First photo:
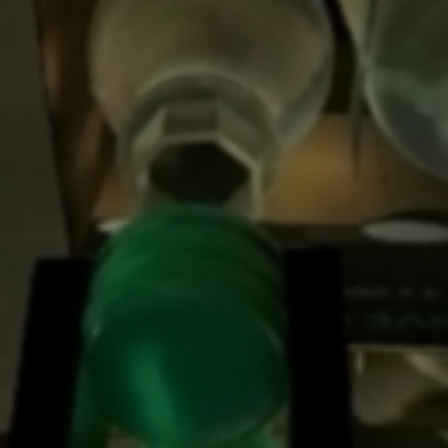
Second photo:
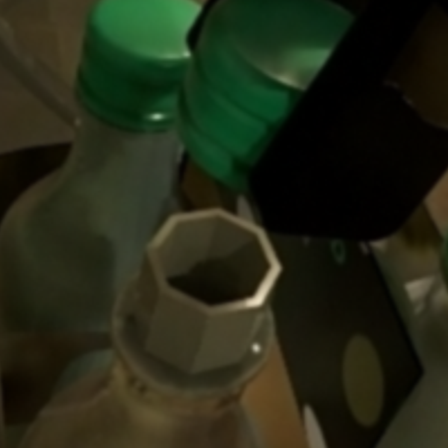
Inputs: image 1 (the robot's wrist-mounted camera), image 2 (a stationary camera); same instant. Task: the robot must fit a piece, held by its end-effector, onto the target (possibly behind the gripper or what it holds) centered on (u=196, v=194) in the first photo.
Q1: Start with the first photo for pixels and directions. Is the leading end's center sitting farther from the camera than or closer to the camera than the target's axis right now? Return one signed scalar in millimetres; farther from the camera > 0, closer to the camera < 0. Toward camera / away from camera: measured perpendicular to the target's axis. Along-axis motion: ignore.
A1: +1.6
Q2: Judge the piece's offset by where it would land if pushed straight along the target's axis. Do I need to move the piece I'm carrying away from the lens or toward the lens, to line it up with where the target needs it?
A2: I need to move it toward the lens.
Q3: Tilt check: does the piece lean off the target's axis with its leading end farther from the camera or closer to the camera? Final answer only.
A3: Closer
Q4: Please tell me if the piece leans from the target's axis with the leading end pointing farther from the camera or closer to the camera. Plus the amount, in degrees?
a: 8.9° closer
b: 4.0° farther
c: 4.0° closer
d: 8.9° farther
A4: c
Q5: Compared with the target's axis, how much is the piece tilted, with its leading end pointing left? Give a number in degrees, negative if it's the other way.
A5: +0.6
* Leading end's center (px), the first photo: (192, 290)
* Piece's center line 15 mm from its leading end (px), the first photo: (188, 362)
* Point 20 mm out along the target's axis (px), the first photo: (191, 259)
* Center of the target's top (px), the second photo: (214, 257)
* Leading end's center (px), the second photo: (263, 133)
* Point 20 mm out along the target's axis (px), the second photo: (244, 163)
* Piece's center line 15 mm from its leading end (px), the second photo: (298, 49)
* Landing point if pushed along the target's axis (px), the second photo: (224, 254)
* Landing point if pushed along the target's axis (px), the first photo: (199, 205)
